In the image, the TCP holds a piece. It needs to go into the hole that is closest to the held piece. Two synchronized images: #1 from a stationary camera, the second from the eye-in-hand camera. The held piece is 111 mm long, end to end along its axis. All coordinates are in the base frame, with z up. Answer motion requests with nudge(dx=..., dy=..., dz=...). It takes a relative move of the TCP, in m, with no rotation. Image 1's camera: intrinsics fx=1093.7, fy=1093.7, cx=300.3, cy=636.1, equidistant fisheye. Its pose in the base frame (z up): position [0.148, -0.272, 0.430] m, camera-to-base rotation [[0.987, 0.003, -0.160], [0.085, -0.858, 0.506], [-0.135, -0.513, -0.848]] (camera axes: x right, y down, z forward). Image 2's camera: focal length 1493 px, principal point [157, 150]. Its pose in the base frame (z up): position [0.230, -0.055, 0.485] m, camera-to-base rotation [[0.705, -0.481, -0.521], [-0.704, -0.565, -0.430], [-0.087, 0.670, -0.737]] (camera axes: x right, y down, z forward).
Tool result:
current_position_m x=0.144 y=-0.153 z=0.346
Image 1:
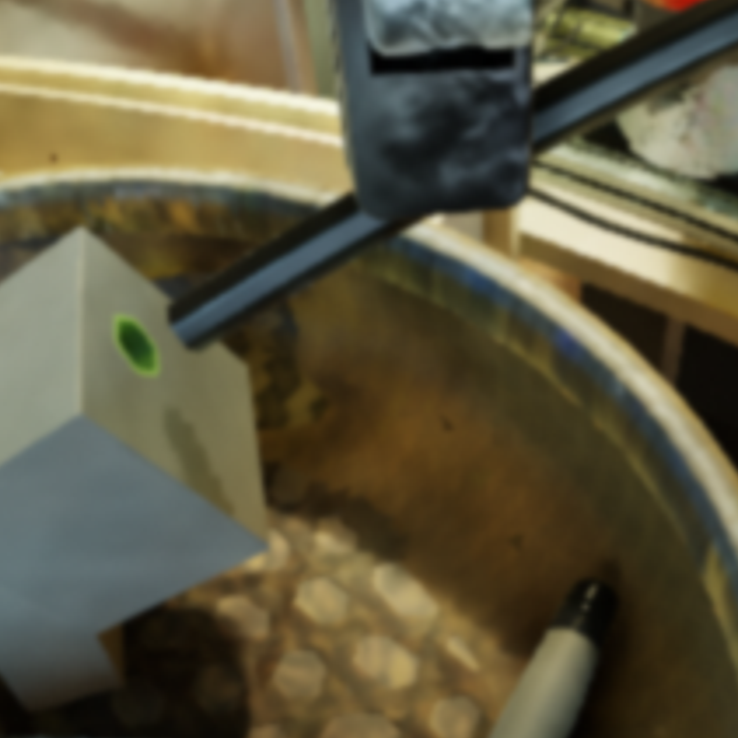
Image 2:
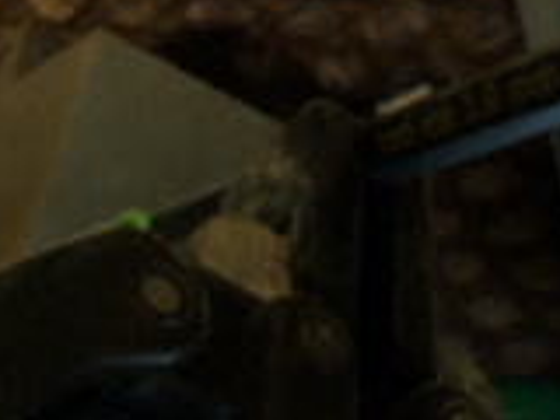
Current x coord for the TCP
0.144 m

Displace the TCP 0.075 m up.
nudge(dx=0.000, dy=0.000, dz=0.075)
